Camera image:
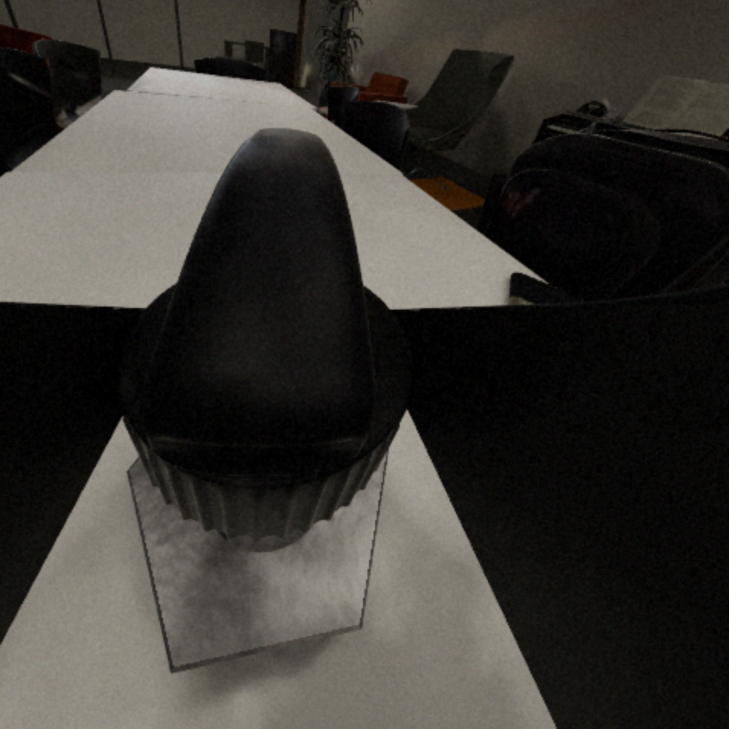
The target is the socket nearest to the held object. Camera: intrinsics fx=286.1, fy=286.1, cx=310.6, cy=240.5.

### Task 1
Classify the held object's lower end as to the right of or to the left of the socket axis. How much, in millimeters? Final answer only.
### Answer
2.2 mm left

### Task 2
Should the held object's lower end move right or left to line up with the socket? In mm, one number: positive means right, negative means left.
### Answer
2.2

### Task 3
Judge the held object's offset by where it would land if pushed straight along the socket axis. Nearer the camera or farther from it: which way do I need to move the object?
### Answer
Farther from it.

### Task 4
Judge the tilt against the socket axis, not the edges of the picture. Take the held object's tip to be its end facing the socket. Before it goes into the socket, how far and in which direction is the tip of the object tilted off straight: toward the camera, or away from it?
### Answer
8° toward the camera

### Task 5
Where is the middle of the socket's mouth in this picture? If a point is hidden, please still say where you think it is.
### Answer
(269, 455)

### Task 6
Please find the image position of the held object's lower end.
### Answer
(272, 380)

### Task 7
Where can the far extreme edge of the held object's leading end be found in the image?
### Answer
(282, 305)

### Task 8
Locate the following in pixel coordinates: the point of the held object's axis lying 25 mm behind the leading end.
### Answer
(276, 313)

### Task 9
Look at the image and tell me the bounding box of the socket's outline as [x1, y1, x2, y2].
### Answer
[199, 390, 334, 552]

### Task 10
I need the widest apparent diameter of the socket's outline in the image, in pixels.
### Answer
164

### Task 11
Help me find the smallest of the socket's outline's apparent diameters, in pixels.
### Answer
134

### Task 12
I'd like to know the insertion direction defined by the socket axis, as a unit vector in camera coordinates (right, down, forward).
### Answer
[-0.13, 0.81, 0.57]

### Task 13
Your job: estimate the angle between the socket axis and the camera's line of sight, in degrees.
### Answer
18

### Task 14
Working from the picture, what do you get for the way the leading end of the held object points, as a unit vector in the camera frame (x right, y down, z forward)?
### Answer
[-0.10, 0.89, 0.44]

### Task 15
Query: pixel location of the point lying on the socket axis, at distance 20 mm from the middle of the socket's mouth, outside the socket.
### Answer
(271, 440)

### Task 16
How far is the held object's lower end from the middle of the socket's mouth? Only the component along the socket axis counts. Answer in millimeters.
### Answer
102.8 mm

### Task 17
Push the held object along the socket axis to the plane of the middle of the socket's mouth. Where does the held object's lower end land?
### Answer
(260, 492)

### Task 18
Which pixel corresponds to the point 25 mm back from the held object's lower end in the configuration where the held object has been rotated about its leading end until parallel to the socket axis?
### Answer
(278, 324)
